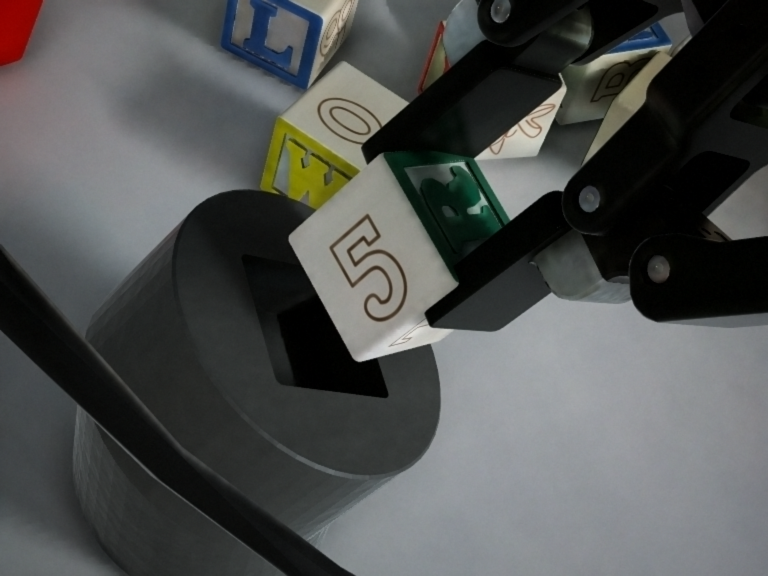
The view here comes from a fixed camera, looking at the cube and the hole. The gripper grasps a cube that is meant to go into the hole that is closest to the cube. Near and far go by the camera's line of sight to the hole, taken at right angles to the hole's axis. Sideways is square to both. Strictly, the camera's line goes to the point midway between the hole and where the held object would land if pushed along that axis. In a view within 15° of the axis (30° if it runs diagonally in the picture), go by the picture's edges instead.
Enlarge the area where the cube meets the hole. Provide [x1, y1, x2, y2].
[140, 80, 510, 450]
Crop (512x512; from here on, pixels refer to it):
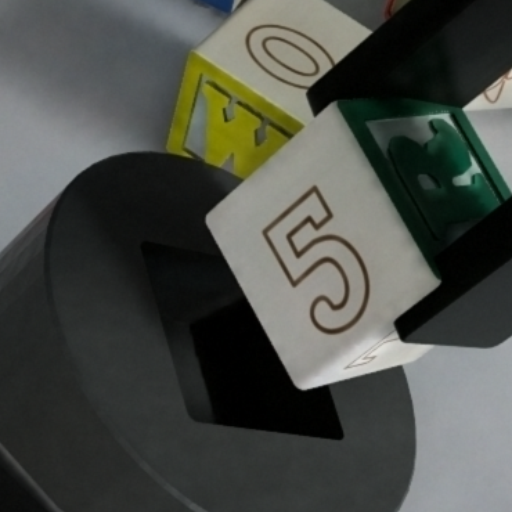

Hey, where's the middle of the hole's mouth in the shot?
(243, 341)

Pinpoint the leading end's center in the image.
(310, 291)

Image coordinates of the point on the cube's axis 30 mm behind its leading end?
(444, 184)

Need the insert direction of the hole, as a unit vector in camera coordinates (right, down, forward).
[-0.63, 0.53, 0.56]

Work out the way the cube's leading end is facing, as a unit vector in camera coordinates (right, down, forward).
[-0.64, 0.51, 0.57]

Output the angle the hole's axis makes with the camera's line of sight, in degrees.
53°

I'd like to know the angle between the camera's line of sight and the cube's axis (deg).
54°

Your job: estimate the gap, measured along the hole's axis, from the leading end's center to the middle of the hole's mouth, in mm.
13.3 mm

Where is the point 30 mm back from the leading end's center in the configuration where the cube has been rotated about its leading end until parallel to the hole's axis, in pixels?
(442, 180)

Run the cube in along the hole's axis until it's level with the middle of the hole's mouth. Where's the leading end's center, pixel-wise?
(256, 337)

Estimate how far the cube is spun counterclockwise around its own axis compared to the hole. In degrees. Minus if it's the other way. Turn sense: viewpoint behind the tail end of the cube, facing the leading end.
18

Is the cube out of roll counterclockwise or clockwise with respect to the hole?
Counterclockwise

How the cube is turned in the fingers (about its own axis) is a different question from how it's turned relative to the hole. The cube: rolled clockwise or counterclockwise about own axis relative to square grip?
Counterclockwise

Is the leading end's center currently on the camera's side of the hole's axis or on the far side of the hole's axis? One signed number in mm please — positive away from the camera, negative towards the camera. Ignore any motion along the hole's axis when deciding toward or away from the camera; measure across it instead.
3.3

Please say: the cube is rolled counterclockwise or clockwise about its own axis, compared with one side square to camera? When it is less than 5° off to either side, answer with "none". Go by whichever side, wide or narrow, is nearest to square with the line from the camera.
Clockwise

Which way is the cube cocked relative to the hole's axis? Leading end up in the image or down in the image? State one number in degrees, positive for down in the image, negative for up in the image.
-1
